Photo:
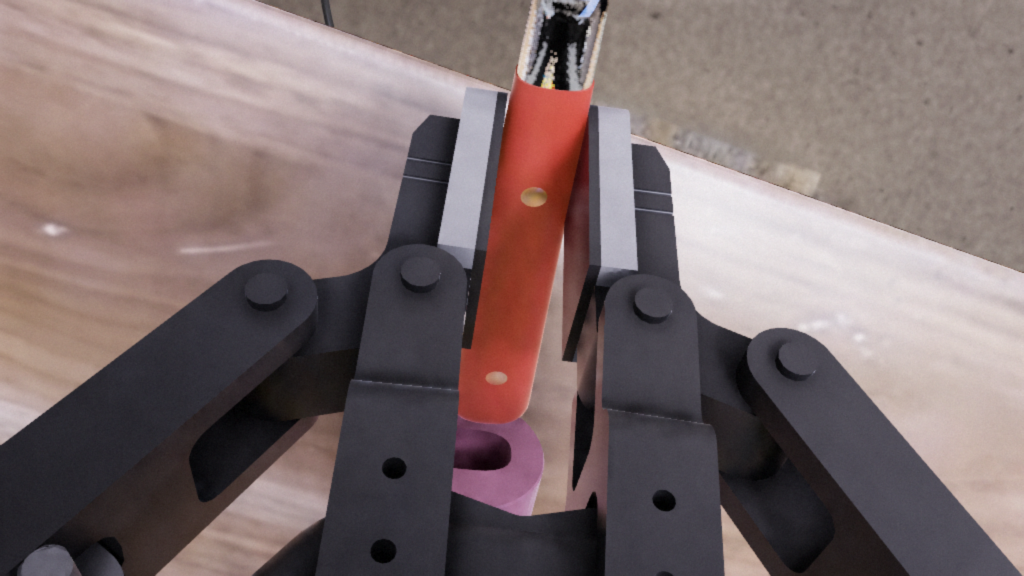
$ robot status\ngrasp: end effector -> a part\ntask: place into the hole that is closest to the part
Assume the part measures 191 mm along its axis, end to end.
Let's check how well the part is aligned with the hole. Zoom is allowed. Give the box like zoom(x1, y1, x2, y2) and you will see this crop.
zoom(340, 150, 710, 520)
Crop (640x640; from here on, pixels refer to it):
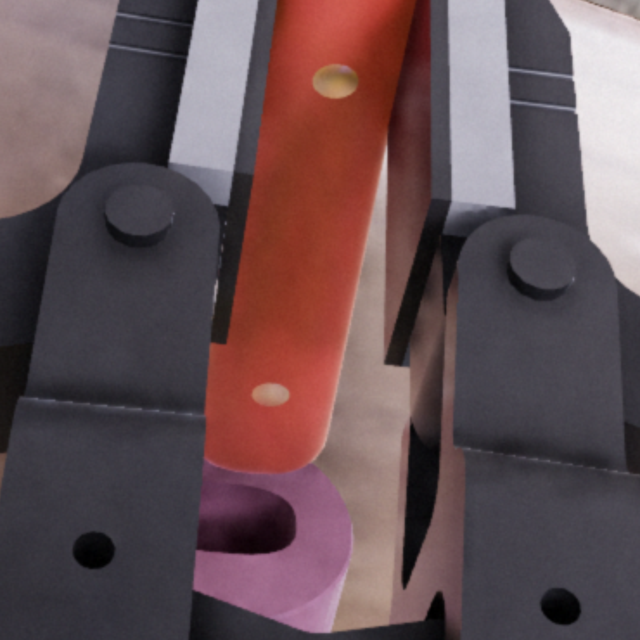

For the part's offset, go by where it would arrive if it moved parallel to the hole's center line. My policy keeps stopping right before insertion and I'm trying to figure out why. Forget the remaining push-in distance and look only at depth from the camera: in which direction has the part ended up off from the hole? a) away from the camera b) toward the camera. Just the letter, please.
a

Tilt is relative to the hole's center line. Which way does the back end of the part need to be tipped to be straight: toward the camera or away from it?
The back end needs to be tipped away from the camera.

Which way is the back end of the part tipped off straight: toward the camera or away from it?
The back end is tipped toward the camera.

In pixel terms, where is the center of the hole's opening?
(222, 516)

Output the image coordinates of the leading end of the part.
(251, 454)

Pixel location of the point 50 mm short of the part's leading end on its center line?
(310, 173)

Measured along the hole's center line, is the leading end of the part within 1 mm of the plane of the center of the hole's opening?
No
